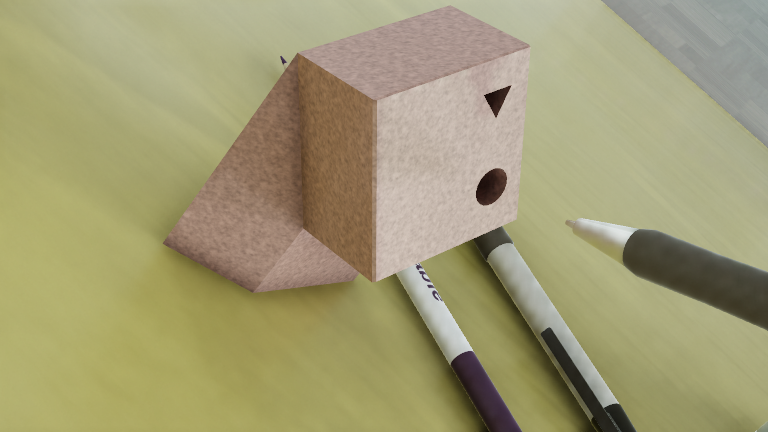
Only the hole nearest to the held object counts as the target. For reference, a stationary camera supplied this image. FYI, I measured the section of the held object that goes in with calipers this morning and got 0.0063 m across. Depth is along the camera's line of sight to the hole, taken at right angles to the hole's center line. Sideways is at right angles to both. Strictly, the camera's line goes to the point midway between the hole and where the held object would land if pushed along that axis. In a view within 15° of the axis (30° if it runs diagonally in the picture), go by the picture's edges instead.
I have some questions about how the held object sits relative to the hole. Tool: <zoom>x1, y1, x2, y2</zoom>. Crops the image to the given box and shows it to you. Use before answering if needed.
<zoom>310, 10, 630, 330</zoom>
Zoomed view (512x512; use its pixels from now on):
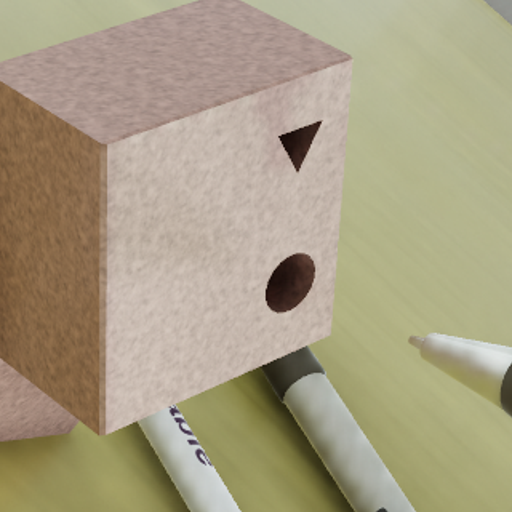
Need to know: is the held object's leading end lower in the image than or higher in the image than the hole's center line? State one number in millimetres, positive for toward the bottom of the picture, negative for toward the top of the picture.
-2.2
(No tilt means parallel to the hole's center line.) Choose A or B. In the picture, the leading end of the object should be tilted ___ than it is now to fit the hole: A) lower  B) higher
B
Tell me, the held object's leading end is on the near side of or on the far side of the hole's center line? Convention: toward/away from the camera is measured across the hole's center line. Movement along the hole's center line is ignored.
Near side
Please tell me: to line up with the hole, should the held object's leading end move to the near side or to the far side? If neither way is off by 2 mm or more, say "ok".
ok
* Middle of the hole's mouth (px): [290, 283]
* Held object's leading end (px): [411, 339]
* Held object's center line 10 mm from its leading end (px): [469, 362]
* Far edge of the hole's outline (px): [307, 293]
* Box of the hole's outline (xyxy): [265, 253, 315, 312]
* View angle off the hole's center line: 52°
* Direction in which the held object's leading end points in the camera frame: [-0.65, -0.29, 0.70]
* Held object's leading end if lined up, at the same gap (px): [407, 357]
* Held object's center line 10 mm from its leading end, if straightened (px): [465, 373]
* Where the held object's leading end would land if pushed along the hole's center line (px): [293, 266]
